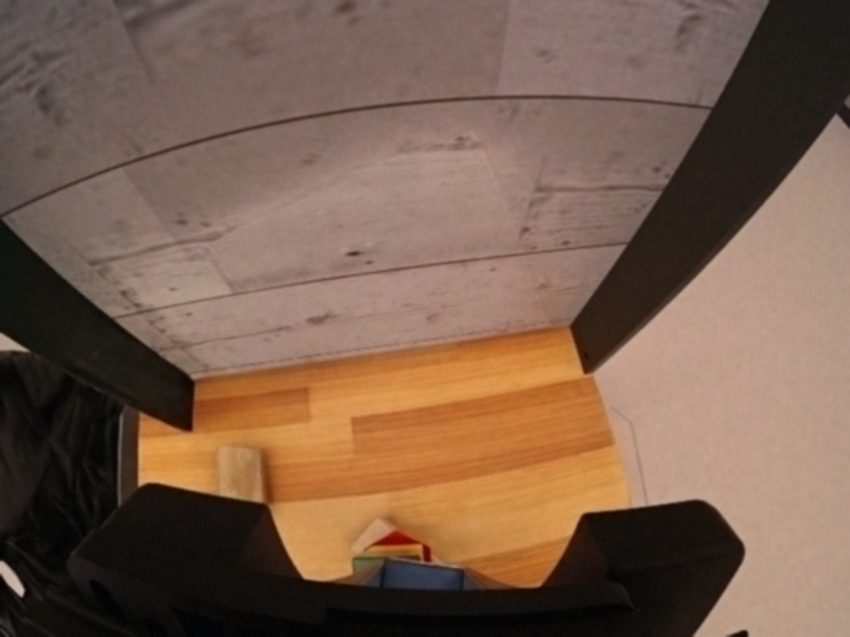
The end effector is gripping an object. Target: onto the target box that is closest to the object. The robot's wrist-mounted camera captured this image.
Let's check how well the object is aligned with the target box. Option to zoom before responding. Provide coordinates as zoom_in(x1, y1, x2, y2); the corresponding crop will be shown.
zoom_in(320, 377, 580, 637)
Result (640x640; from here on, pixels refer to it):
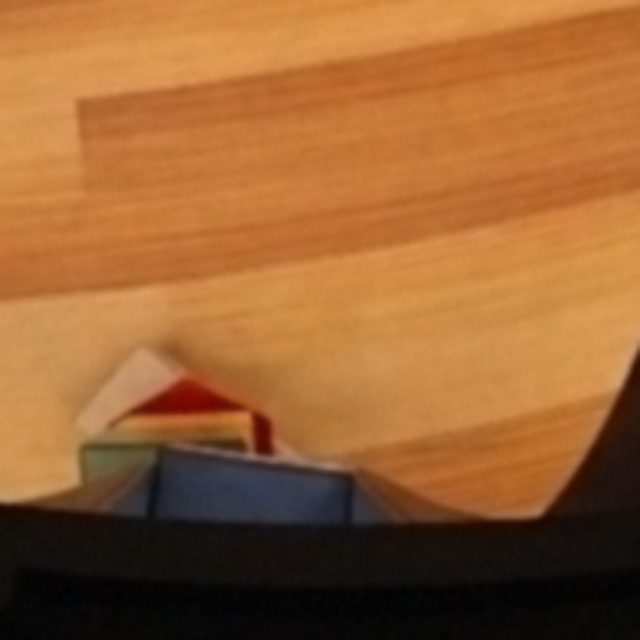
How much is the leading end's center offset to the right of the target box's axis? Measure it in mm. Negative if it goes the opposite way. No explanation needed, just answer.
+13.0
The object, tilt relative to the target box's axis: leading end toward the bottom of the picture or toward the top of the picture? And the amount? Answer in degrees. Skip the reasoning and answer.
6° down
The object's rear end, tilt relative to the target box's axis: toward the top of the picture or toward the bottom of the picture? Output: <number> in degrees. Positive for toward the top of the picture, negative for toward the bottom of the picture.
+6
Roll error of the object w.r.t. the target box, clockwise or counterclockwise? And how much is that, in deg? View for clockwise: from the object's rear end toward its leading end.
12° clockwise
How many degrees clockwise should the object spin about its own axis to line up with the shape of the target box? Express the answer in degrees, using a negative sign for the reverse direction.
-12
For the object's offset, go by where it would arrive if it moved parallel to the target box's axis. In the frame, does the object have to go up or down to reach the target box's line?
It has to go up in the frame.
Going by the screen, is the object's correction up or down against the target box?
The correction is up on the screen.
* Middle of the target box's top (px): [166, 520]
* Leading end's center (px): [242, 541]
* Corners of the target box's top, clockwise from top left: [77, 444], [246, 439], [256, 593], [87, 596]
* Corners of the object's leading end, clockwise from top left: [170, 442], [342, 465], [316, 636], [141, 612]
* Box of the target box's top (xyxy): [77, 439, 256, 596]
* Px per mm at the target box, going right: 5.9
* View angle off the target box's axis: 12°
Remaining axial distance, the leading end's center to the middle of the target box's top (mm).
Unclear when looking along the axis: roughly 4 to 24 mm. A side view would settle it.
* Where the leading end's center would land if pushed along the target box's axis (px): [242, 533]
